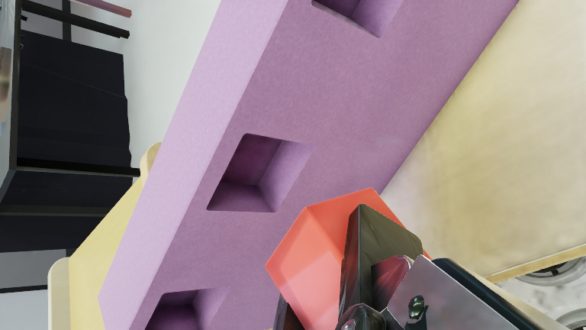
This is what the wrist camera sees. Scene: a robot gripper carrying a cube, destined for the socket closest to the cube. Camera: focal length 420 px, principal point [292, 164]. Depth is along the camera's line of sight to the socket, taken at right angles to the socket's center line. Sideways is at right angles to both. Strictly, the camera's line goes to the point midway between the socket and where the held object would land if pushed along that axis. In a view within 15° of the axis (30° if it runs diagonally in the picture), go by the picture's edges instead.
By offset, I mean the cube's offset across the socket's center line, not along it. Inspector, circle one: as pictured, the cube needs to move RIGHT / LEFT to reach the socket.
Left
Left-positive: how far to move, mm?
5 mm
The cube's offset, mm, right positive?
5 mm
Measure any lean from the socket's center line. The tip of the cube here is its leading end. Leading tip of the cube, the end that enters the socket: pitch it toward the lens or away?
Away
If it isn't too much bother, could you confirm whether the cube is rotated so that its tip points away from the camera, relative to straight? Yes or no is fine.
No
